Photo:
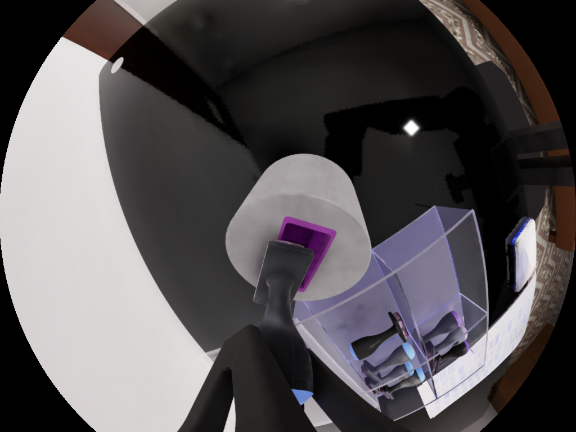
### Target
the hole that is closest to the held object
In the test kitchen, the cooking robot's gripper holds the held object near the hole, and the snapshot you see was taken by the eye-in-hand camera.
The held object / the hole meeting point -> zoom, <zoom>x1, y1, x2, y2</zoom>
<zoom>140, 150, 390, 400</zoom>
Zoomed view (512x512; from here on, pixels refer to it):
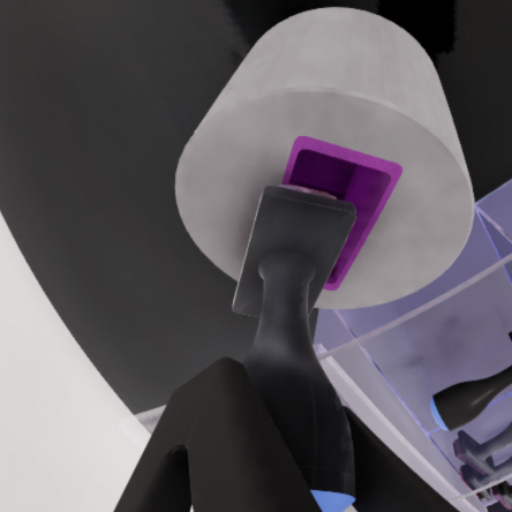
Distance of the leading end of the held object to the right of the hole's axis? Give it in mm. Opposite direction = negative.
-6.2
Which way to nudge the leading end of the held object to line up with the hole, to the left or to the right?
Right
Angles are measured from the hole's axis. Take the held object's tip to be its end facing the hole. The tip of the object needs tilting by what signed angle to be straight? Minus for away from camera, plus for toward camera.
+5°
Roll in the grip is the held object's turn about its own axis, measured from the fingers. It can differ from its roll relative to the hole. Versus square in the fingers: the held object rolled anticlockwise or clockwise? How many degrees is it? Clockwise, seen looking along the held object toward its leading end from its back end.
Anticlockwise, 30°
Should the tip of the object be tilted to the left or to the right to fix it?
The tip should be tilted to the right.
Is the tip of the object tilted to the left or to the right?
The tip is tilted to the left.
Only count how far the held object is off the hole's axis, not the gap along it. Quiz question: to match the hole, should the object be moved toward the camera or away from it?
Toward it
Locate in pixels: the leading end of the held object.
(288, 243)
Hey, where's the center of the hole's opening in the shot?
(319, 227)
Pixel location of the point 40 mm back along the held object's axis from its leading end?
(279, 408)
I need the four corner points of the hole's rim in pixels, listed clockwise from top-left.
(299, 146), (393, 174), (334, 285), (262, 265)
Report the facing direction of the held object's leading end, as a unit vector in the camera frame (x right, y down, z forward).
[0.01, -0.49, 0.87]
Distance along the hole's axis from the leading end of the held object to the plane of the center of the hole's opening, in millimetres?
2.5 mm
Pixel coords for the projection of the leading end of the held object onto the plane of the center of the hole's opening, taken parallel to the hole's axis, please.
(290, 235)
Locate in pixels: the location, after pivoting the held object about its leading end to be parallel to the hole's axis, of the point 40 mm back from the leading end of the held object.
(248, 410)
